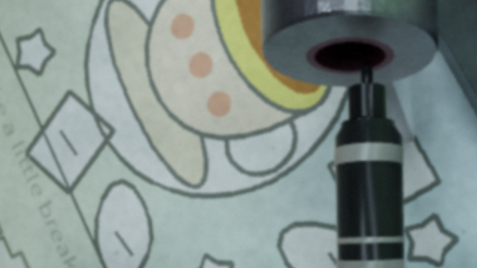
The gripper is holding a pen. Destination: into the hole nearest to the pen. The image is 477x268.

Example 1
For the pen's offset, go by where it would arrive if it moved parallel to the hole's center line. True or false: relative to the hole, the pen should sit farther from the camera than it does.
True

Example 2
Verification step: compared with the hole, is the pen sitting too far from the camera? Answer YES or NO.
NO

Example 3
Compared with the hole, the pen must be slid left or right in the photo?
Left

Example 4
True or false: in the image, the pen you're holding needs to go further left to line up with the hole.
True

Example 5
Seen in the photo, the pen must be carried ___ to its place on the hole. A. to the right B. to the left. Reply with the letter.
B
